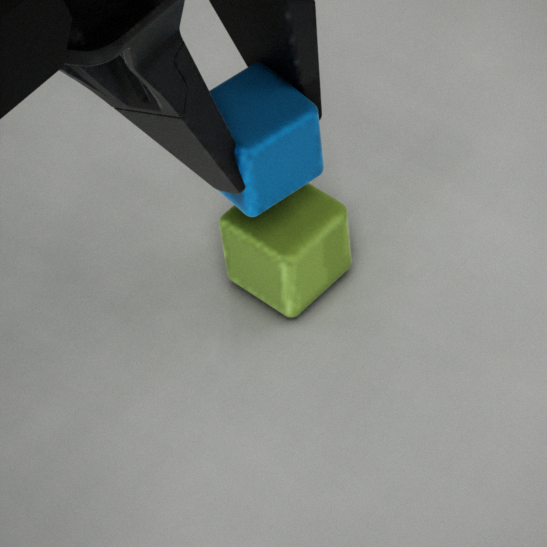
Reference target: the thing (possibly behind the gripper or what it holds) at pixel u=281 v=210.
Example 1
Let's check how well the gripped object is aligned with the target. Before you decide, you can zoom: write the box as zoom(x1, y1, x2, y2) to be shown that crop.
zoom(100, 50, 360, 310)
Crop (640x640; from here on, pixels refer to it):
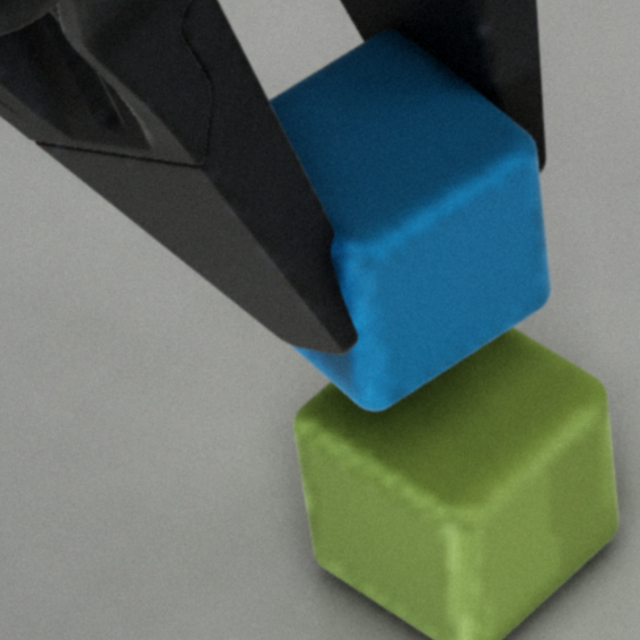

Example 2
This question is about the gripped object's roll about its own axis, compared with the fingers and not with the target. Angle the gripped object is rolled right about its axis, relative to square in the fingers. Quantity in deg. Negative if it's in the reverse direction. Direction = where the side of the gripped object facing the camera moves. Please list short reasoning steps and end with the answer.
Across its leading end, its midline runs from [302, 363] to [486, 246]
Square in the fingers, that would run from [318, 375] to [469, 235]
So it's rolled about 12° left
Final answer: -12

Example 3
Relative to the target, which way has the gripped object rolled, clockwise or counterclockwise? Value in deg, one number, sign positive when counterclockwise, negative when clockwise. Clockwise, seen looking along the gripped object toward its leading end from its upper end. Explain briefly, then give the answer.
Across its leading end, its midline runs from [302, 363] to [486, 246]
Matched to the target, that would run from [314, 373] to [473, 237]
So it's rolled about 9° clockwise
Final answer: -9

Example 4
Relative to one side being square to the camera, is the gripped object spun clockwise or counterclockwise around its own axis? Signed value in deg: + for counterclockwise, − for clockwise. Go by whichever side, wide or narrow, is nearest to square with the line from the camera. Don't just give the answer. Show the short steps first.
Across its leading end, its midline runs from [302, 363] to [486, 246]
Square to the camera, that would run from [278, 320] to [511, 288]
So it's rolled about 33° counterclockwise
Final answer: 33

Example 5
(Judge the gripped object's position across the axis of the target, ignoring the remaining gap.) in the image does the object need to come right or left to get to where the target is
right

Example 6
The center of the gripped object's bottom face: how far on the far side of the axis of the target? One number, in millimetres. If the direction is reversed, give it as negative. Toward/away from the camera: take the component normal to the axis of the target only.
4.6

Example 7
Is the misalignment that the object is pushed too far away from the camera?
Yes

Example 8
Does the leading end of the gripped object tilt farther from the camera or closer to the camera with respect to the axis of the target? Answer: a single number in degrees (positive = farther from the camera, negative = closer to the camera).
0

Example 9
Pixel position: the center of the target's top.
[447, 394]

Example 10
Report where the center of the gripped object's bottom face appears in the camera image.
[394, 304]

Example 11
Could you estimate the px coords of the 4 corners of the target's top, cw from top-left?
[287, 411], [441, 277], [608, 378], [454, 516]

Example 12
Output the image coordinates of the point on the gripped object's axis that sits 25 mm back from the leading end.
[373, 141]

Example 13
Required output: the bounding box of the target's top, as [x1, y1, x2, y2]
[287, 277, 608, 516]

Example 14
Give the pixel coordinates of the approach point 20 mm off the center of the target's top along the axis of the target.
[431, 270]

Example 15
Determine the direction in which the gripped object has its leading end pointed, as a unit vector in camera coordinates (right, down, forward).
[0.09, 0.65, 0.75]

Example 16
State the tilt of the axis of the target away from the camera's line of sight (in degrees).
42°

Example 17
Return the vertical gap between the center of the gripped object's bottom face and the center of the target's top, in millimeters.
10.6 mm

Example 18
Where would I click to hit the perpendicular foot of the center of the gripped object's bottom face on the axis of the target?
[439, 329]

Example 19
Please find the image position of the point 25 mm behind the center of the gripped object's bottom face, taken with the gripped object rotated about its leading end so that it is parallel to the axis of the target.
[372, 143]

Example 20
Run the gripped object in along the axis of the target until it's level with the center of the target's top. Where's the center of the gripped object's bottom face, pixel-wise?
[403, 369]
